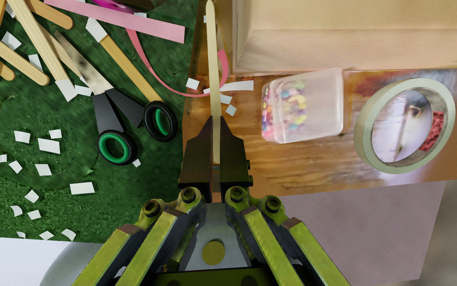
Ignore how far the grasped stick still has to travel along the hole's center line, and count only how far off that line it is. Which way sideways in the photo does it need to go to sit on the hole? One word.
left

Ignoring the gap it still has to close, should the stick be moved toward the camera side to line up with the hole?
Yes

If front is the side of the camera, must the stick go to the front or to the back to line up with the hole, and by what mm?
To the front, 2.8 mm.

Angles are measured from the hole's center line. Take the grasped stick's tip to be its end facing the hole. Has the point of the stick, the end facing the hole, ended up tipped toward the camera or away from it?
Toward the camera

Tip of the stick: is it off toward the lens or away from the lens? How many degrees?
Toward the lens, 5°

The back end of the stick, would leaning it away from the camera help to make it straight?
No
